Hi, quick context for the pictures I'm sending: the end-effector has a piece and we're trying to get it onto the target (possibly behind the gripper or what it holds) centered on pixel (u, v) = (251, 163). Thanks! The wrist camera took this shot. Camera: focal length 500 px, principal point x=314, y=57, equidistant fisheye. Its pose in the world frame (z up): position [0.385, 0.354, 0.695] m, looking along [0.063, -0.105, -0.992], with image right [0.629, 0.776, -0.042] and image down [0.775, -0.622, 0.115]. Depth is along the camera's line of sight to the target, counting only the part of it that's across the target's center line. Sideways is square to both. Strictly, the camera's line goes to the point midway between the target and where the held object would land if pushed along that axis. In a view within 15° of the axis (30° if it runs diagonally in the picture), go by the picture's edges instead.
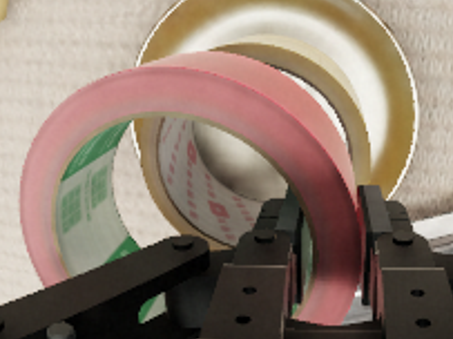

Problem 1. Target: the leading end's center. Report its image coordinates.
x=210, y=194

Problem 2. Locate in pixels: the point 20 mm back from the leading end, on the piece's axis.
x=196, y=216

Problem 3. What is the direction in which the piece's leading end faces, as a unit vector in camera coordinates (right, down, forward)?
[0.03, -0.10, 0.99]

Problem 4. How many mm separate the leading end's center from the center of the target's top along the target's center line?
19.3 mm

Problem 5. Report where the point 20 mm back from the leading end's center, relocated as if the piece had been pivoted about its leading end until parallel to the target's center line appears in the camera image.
x=195, y=217

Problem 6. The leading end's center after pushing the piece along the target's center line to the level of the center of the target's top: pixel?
x=222, y=175

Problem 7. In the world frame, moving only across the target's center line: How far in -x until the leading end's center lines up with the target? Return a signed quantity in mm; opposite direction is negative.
-2.9

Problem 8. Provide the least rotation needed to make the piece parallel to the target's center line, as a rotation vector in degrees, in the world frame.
[1, 0, 0]

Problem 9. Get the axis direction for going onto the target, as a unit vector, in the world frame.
[0.00, 0.00, -1.00]

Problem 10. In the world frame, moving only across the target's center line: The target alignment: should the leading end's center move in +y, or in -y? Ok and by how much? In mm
12.6 mm +y

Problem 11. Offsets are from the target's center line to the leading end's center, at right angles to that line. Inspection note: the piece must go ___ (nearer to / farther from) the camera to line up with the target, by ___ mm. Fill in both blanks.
Nearer to, 10.8 mm

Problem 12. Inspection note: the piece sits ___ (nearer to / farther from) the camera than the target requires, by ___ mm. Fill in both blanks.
Farther from, 10.8 mm

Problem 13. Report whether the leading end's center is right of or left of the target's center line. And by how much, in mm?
7.2 mm left

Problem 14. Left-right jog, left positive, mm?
-7.2 mm
